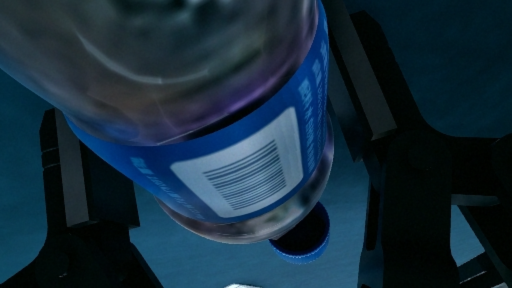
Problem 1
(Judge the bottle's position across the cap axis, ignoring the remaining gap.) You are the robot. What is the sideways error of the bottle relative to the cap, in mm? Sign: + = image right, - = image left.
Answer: -10 mm

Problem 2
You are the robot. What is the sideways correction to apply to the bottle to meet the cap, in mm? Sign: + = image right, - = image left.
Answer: +10 mm
